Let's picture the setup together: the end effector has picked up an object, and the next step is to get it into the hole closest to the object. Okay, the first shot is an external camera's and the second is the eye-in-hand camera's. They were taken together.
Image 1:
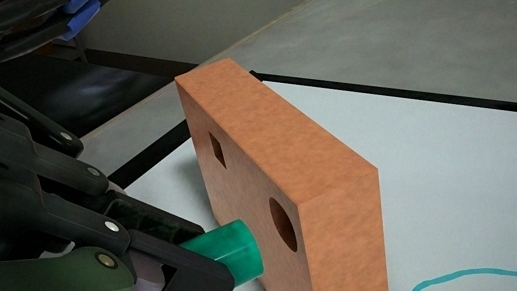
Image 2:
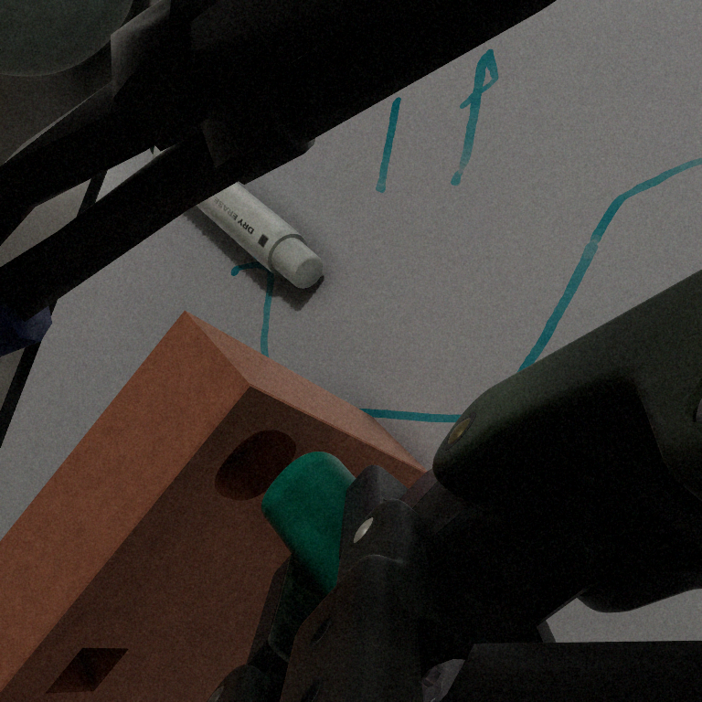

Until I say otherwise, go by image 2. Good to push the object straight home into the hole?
Not yet. Move the object 4.6 mm to the left and 4.0 mm further from the camera. Then push it straight in.
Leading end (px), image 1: (251, 246)
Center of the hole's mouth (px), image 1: (282, 224)
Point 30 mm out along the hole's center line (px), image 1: (202, 262)
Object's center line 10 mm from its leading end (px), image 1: (223, 259)
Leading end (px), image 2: (302, 487)
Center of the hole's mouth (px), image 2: (256, 466)
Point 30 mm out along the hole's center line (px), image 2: (334, 564)
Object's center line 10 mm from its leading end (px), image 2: (329, 520)
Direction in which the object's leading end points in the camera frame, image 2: [-0.57, -0.53, 0.63]
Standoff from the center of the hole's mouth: 14.4 mm
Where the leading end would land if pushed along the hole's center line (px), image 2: (266, 444)
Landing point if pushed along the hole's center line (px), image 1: (289, 228)

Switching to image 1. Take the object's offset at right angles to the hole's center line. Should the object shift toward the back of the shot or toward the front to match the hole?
Toward the back
